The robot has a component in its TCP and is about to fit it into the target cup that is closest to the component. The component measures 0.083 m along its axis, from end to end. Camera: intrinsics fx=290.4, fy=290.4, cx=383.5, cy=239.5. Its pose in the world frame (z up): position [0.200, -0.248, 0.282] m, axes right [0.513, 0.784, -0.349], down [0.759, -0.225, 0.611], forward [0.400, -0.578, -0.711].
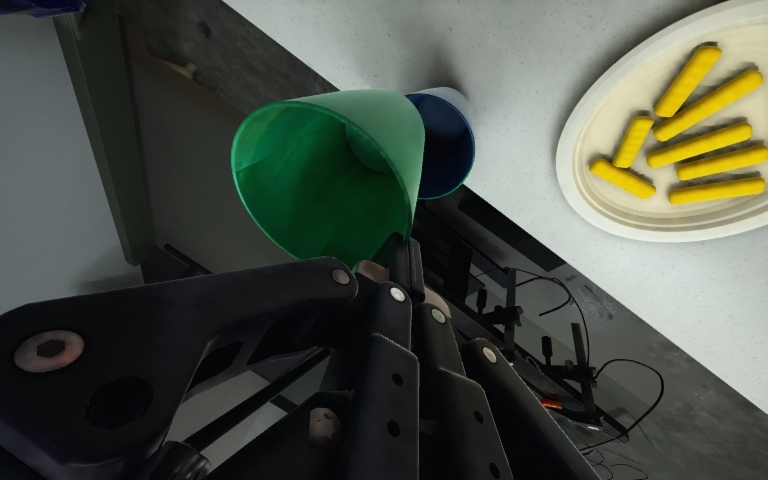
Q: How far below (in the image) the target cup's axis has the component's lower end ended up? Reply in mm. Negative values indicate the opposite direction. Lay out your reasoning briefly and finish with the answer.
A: Leading end at (383, 134), target cup at (418, 152)
Gap along the axis ≈ 33.4 mm
Pushed straight in, it lands at (400, 117)
Its miss has a component of 32.7 px toward the top of the picture
Scale that way ≈ 1.4 px/mm
Offset = 32.7 / 1.4 = 23.4 mm
So: -23.4
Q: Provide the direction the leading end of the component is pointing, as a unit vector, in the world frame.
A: [-0.01, -0.02, -1.00]
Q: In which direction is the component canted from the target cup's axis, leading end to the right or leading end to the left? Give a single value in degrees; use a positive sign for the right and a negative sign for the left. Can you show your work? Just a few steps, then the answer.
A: Leading end at (383, 134)
50 mm back along its center line: (350, 170)
If it were straight, that would be at (347, 170)
The difference has a component of 2.5 px to the right
At about 1.9 px/mm, that's 2.5 / 1.9 = 1.3 mm
Its tail end leans asin(1.3 / 50) = 1° that way, so its leading end points to the left
So: -1
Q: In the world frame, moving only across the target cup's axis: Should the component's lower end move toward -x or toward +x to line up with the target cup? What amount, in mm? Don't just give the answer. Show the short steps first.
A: Move to the right ≈ 15.0 mm, along [0.55, 0.84, 0.00]
Move toward the bottom of the picture ≈ 23.3 mm, along [0.84, -0.55, 0.00]
x: 15.0 × 0.55 + 23.3 × 0.84 = 27.8 mm
So: 27.8 mm +x
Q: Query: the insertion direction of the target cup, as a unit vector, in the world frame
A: [0.00, 0.00, -1.00]
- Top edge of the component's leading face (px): (383, 87)
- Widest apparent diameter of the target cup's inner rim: 105 px
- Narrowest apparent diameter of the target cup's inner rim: 98 px
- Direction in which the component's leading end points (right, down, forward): [0.32, -0.61, 0.72]
